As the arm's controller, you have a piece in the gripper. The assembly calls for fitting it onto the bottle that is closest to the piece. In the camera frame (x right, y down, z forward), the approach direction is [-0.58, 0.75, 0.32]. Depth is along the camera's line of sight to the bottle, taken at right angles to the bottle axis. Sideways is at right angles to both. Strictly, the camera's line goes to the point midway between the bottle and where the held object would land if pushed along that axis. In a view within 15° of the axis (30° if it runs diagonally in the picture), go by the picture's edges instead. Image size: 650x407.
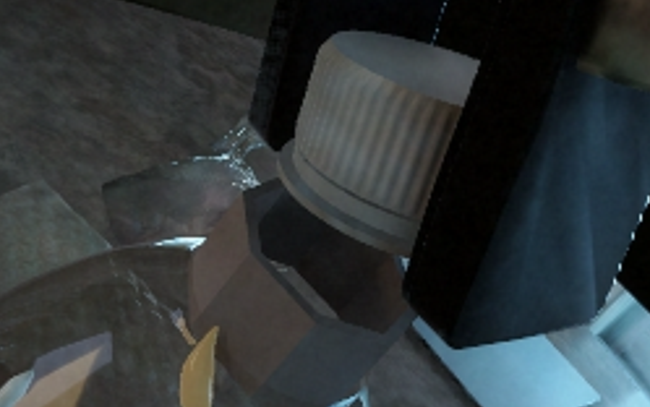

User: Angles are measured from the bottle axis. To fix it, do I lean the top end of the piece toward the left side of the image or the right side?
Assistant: Right side
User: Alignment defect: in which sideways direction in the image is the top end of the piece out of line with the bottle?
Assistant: Left
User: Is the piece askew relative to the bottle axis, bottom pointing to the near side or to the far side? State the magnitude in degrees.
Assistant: 0.0°
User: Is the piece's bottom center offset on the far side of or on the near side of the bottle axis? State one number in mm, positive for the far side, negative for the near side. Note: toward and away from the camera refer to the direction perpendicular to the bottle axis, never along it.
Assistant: 6.1
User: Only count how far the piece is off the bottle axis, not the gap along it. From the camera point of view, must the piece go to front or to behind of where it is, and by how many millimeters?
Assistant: To front, 6.1 mm
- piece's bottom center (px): (405, 197)
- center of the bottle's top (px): (333, 252)
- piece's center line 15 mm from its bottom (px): (446, 76)
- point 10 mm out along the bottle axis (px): (386, 190)
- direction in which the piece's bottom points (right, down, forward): [-0.29, 0.92, 0.25]
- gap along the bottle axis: 8.2 mm
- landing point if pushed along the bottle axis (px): (363, 244)
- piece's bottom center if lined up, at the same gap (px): (376, 202)
